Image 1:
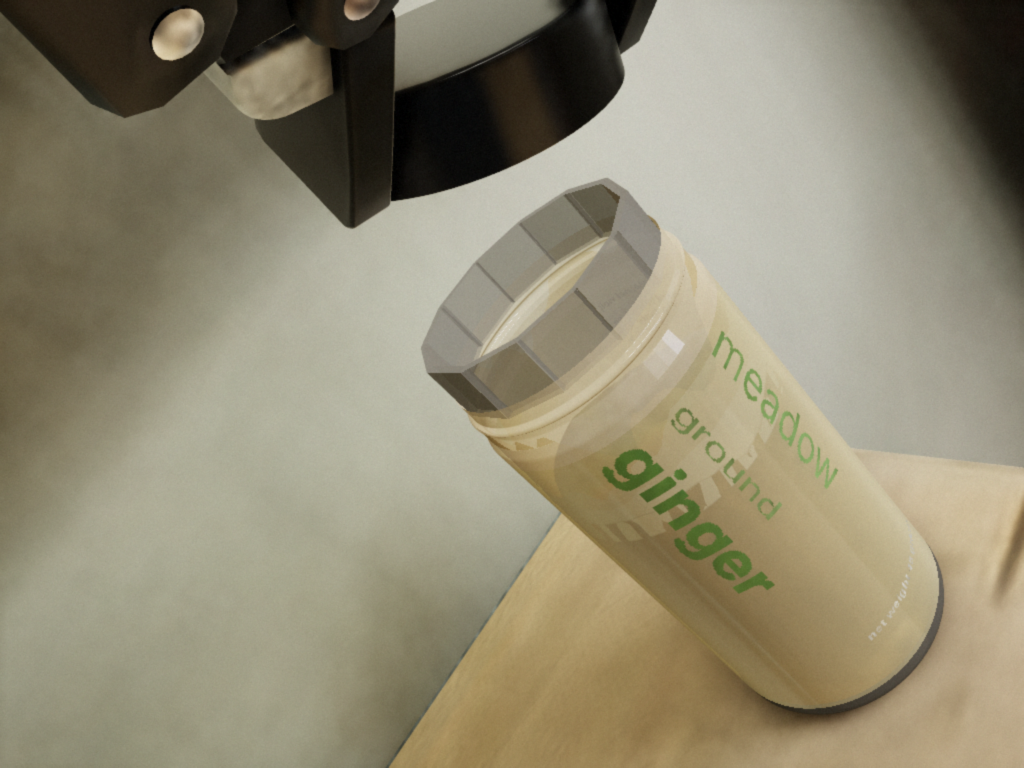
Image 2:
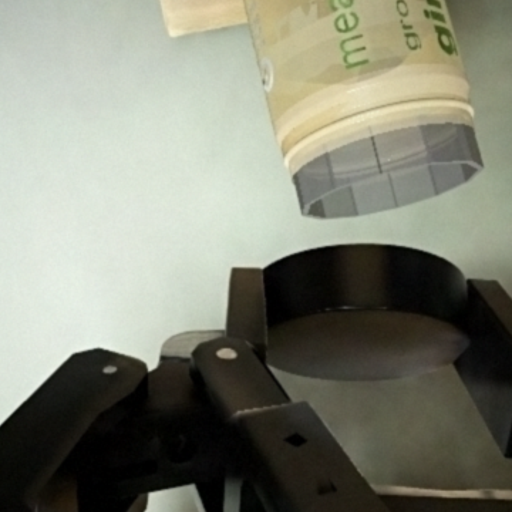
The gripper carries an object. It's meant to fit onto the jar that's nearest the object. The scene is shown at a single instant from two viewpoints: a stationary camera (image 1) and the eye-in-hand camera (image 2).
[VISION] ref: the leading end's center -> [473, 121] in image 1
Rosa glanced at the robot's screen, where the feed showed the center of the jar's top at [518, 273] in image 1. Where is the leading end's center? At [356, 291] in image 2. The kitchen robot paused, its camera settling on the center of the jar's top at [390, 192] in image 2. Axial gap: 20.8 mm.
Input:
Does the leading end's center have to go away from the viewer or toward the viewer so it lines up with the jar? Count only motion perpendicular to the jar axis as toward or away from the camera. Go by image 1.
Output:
Toward
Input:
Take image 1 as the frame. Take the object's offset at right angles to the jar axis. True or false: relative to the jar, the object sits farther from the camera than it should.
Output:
True
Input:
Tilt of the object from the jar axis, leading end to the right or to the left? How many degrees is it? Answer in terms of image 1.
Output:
Left, 19°
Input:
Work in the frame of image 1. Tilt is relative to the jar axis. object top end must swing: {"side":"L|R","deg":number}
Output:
{"side":"L","deg":19}
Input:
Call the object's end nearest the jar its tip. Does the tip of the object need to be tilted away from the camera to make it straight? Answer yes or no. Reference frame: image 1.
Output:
no
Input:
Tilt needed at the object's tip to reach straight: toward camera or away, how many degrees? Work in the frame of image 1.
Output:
Toward, 9°
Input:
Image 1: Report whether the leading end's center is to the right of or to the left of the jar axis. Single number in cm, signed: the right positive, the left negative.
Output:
1.07
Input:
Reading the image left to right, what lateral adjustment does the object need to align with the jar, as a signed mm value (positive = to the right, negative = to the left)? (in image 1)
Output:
-10.7 mm
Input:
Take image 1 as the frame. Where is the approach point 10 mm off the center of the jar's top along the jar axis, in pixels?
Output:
[476, 228]
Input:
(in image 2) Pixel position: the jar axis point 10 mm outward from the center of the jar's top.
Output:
[400, 233]
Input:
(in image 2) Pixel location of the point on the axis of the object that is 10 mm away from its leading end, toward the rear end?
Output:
[357, 332]
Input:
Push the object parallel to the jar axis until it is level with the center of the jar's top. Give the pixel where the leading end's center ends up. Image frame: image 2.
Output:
[335, 205]
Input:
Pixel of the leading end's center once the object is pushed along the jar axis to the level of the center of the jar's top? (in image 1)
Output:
[556, 217]
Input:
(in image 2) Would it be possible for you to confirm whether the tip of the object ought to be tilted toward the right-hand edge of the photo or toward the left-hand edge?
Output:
It ought to be tilted toward the left-hand edge.
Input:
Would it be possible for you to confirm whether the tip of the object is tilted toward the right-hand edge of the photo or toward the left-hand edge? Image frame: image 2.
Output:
It is tilted toward the right-hand edge.
